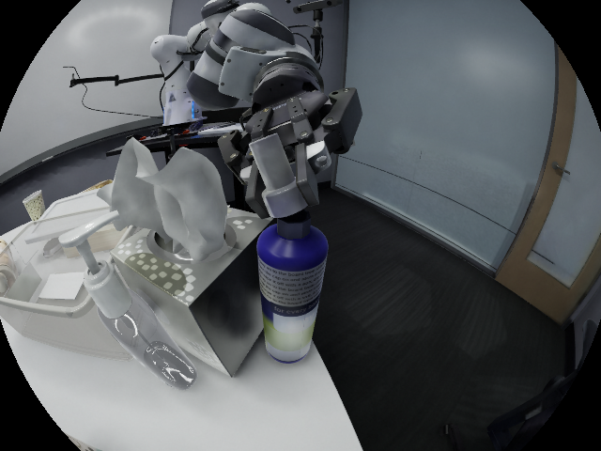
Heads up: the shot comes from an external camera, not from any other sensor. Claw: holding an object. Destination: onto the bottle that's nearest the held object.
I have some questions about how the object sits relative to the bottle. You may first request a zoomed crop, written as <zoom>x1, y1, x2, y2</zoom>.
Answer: <zoom>220, 130, 350, 260</zoom>
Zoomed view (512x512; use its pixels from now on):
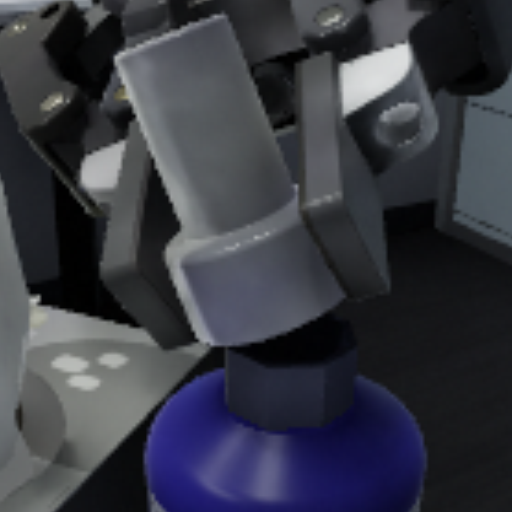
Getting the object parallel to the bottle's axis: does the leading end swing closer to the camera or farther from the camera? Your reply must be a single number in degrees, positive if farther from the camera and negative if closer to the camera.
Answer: 4
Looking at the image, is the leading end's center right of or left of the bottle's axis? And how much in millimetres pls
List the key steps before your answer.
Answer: Leading end at (276, 301), bottle at (290, 333)
Gap along the axis ≈ 6.0 mm
Pushed straight on, it lands at (275, 333)
Its miss has a component of 15.0 px left
Scale that way ≈ 5.99 px/mm
Offset = 15.0 / 5.99 = 2.5 mm
So: 2.5 mm left
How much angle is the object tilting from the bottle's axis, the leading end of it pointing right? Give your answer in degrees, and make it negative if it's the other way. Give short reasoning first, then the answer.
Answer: Leading end at (276, 301)
30 mm back along its center line: (208, 131)
If it were straight, that would be at (281, 122)
The difference has a component of 74.4 px left
At about 6.62 px/mm, that's 74.4 / 6.62 = 11.2 mm
Its upper end leans asin(11.2 / 30) = 22° that way, so its leading end points right
So: 22
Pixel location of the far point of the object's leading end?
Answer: (279, 270)
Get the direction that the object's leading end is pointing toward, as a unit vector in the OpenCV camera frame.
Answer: [0.33, 0.84, 0.44]
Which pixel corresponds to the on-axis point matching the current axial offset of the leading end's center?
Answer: (291, 301)
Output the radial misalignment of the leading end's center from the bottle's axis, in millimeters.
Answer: 2.5
